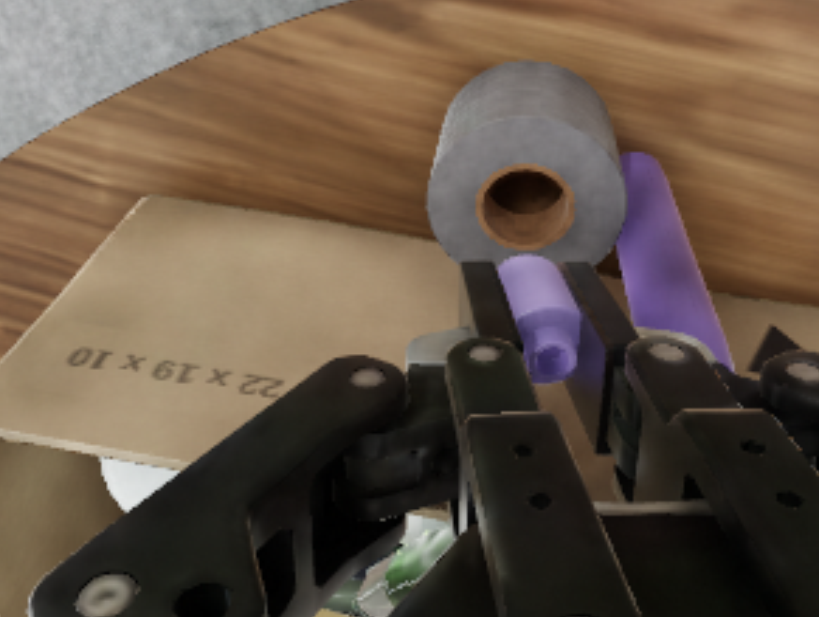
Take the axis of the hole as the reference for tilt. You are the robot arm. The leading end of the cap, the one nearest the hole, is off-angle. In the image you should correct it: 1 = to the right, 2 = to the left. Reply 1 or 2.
1
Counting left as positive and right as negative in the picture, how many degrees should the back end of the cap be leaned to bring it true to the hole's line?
10°
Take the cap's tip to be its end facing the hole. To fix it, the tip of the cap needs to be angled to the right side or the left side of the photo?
It needs to be angled to the right side.
